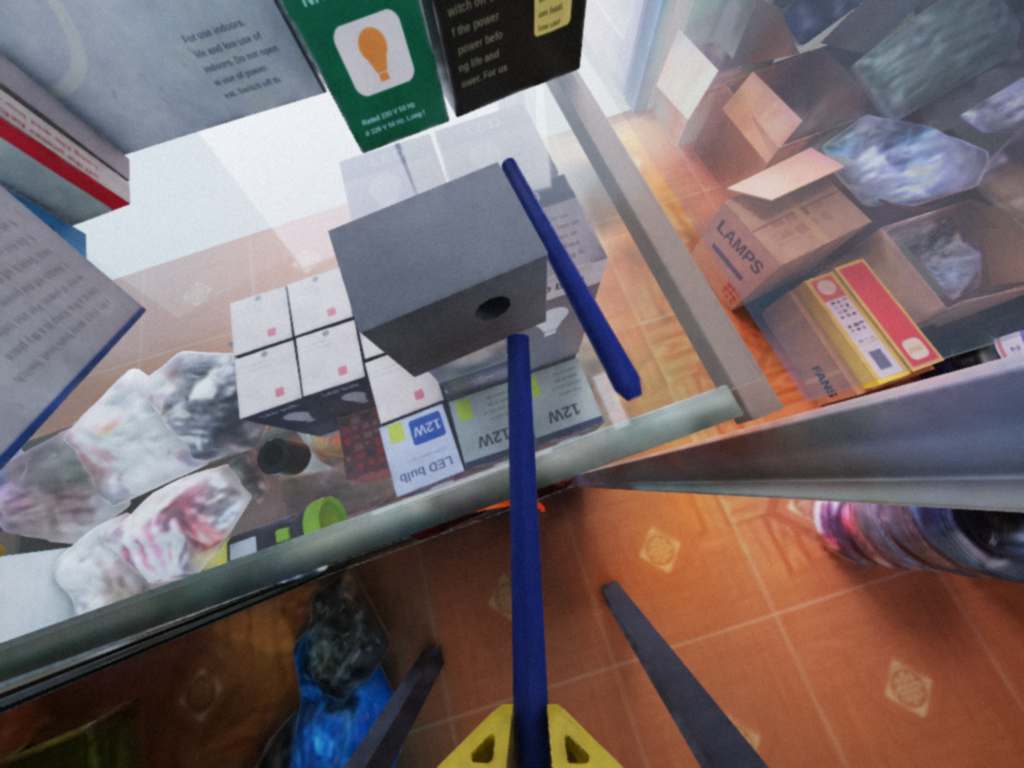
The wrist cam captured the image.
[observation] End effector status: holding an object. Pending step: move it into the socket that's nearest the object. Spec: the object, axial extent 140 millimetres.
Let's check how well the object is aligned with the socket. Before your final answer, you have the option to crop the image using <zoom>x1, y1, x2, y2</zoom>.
<zoom>430, 240, 620, 430</zoom>
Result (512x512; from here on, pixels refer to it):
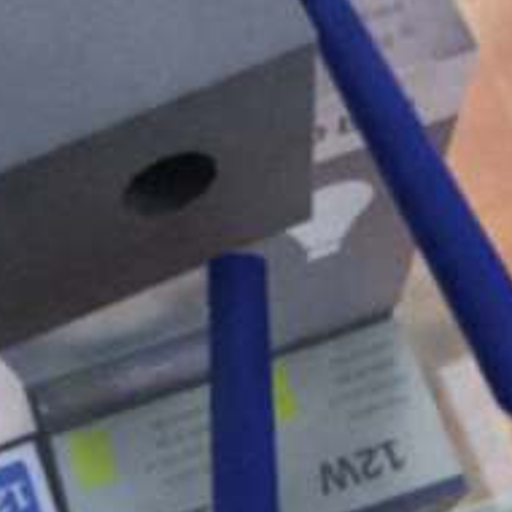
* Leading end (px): [237, 263]
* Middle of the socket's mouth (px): [169, 185]
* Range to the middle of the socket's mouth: 12.4 cm
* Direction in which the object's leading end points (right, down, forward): [-0.03, -0.98, 0.21]
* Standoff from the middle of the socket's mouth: 13.3 mm
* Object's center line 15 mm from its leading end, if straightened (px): [283, 361]
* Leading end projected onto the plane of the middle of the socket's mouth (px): [198, 181]

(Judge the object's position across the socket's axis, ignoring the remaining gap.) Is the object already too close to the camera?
No

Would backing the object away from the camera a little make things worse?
Yes

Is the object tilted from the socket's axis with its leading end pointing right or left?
Right

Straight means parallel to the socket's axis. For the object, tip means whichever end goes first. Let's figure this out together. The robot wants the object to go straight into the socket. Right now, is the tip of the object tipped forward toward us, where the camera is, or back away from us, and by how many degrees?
Forward toward us, 2 degrees.

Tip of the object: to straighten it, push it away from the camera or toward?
Away

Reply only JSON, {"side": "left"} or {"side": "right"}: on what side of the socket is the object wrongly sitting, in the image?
{"side": "right"}
